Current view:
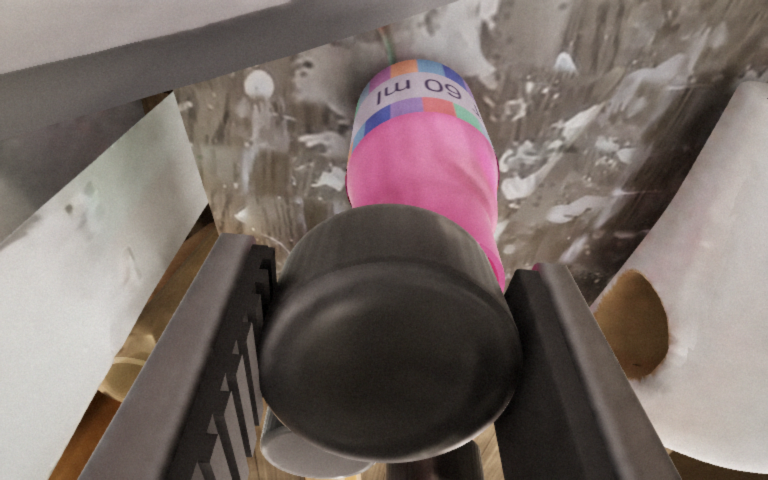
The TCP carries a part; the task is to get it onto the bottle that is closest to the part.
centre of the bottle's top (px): [432, 288]
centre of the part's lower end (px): [387, 301]
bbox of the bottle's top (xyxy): [359, 231, 505, 334]
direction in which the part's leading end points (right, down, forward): [-0.01, -0.46, 0.89]
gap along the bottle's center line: 10.6 mm
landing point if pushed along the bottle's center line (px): [387, 258]
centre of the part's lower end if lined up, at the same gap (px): [436, 331]
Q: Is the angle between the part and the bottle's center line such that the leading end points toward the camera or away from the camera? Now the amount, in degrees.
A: away, 12°
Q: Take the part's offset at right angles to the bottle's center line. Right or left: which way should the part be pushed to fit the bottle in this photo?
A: It should be pushed to the right.
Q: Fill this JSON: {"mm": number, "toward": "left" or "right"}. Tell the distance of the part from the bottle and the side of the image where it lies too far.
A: {"mm": 8.2, "toward": "left"}
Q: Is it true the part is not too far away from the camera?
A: Yes
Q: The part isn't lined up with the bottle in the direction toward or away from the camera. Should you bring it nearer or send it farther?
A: Farther
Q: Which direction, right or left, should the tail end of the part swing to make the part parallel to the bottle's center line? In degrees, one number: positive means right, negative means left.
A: -2
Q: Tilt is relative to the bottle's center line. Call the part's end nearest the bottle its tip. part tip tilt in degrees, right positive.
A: -2
